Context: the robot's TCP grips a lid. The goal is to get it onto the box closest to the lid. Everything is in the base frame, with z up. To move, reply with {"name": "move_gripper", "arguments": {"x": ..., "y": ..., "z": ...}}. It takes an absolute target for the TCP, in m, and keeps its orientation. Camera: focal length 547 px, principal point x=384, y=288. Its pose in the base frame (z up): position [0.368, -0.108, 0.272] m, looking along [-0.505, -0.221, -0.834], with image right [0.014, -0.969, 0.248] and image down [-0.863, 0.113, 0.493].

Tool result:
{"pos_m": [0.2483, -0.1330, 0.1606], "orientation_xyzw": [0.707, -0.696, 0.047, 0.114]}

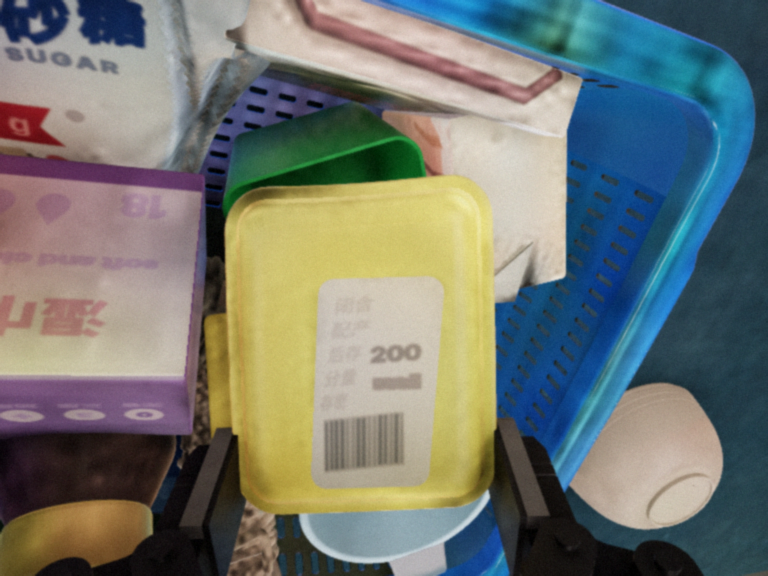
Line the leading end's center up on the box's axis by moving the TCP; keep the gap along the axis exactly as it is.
{"name": "move_gripper", "arguments": {"x": 0.2471, "y": -0.1420, "z": 0.1606}}
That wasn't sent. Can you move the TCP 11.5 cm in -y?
{"name": "move_gripper", "arguments": {"x": 0.2483, "y": -0.2480, "z": 0.1606}}
